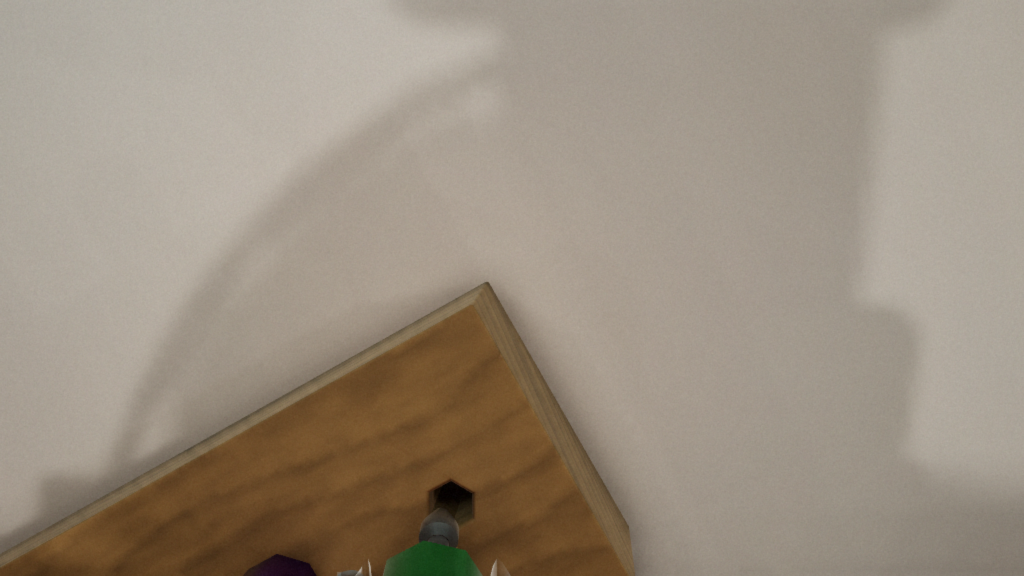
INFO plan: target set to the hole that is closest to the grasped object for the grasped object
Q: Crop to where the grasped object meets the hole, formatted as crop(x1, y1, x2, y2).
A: crop(360, 386, 550, 576)
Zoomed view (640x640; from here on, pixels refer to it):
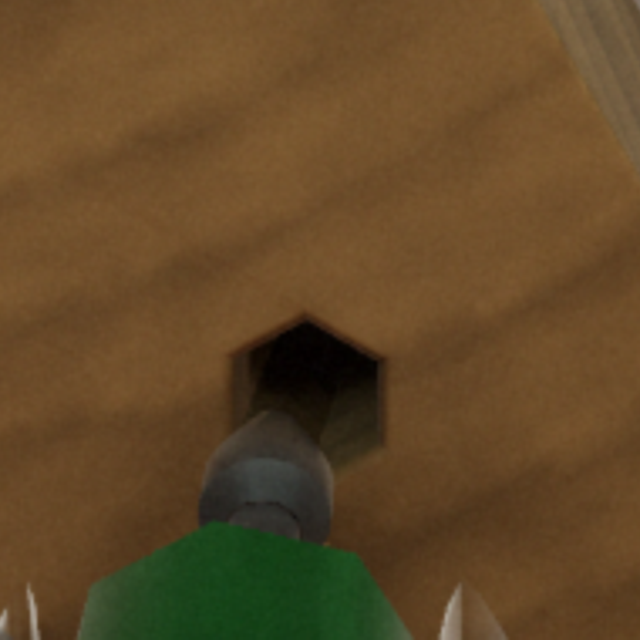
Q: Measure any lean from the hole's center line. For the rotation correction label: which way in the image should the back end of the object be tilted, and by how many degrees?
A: Left, 7°
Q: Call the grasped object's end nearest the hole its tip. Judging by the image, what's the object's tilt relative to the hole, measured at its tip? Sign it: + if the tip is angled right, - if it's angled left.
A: -7°
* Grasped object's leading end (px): [275, 427]
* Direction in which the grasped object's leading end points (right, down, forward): [0.00, -0.30, 0.95]
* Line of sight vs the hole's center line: 20°
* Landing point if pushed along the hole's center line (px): [311, 332]
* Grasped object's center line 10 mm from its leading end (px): [257, 577]
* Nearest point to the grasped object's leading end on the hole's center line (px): [269, 505]
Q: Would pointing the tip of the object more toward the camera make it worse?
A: Yes
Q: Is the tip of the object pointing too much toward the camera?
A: Yes
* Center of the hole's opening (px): [305, 403]
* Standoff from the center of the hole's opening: 11.0 mm
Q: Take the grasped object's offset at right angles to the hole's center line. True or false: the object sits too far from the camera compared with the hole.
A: False
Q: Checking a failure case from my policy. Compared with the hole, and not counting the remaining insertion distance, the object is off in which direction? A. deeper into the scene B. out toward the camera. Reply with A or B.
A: B
